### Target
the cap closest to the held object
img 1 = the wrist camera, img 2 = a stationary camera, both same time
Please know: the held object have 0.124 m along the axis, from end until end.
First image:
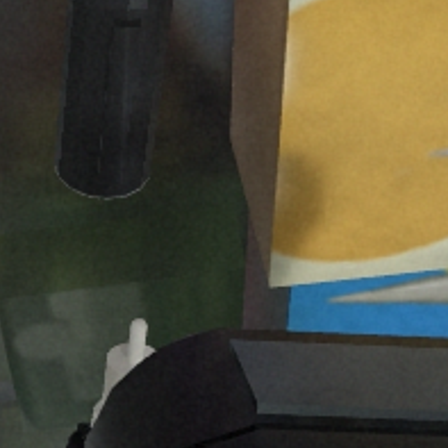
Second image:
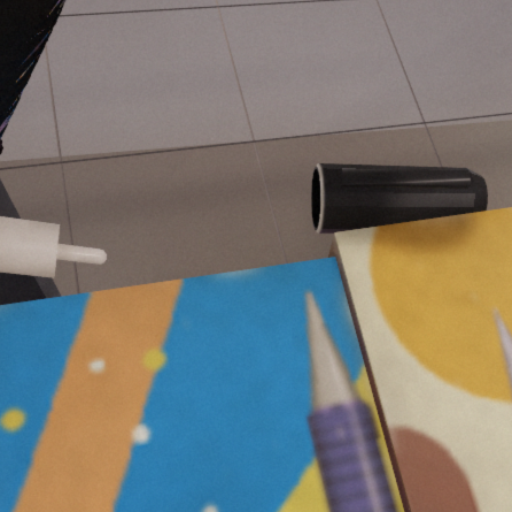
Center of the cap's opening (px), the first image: (102, 167)
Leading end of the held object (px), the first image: (139, 319)
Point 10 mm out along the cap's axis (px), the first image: (95, 232)
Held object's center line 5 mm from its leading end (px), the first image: (136, 350)
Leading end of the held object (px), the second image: (106, 257)
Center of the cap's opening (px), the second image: (315, 198)
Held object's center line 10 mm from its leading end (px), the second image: (29, 248)
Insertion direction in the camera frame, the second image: [0.98, -0.02, 0.17]
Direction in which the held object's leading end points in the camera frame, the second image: [0.92, 0.10, 0.38]
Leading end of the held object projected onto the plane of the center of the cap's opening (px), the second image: (316, 255)
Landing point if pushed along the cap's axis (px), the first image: (168, 144)
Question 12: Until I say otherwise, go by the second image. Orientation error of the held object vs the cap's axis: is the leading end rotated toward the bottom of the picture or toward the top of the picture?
Down
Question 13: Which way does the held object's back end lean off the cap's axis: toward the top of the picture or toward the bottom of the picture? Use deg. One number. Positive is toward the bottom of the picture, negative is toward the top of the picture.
-8
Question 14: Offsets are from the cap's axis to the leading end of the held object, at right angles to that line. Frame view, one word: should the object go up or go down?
up
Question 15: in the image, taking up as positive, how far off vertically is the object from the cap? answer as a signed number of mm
-8.5 mm
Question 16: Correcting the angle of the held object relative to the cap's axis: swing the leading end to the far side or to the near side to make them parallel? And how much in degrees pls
Near side, 12°
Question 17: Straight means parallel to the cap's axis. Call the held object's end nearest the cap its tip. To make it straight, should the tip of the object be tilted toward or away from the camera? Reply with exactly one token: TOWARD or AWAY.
TOWARD
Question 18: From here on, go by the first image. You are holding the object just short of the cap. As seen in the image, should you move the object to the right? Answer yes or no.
No
